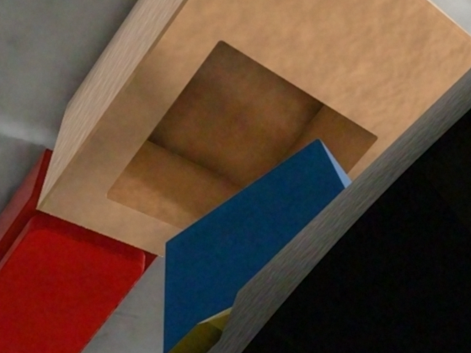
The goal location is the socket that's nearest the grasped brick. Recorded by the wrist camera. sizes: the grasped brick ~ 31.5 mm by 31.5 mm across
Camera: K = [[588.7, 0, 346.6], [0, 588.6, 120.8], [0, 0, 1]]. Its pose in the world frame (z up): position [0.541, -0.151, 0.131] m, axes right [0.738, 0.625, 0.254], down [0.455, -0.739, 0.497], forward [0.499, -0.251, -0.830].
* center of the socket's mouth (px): (247, 166)
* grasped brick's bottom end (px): (292, 248)
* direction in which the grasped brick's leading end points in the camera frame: [-0.26, -0.40, 0.88]
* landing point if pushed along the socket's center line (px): (281, 205)

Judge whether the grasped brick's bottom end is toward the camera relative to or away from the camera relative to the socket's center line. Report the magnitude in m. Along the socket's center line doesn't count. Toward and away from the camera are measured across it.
away, 0.0111 m

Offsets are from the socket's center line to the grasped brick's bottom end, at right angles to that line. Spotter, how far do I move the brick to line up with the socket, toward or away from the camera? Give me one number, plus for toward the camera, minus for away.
+11.1 mm

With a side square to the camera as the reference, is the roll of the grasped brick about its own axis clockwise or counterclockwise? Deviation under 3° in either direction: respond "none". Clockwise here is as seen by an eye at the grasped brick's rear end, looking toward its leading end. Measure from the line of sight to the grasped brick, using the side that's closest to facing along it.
counterclockwise

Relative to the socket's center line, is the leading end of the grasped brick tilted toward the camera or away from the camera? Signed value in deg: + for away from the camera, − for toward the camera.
6

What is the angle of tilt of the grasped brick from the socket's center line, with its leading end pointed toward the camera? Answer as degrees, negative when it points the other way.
-6

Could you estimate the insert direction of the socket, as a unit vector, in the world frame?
[0.00, 0.00, -1.00]

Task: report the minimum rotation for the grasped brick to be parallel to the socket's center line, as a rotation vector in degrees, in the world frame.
[5, 4, 0]

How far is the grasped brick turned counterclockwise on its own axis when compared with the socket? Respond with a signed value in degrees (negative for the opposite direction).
-20

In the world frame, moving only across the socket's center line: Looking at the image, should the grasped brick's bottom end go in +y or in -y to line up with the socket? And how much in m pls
+y, 0.0043 m

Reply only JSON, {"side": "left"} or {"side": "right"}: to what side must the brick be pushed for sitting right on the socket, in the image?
{"side": "left"}

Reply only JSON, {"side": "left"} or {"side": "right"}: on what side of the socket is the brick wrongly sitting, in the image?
{"side": "right"}
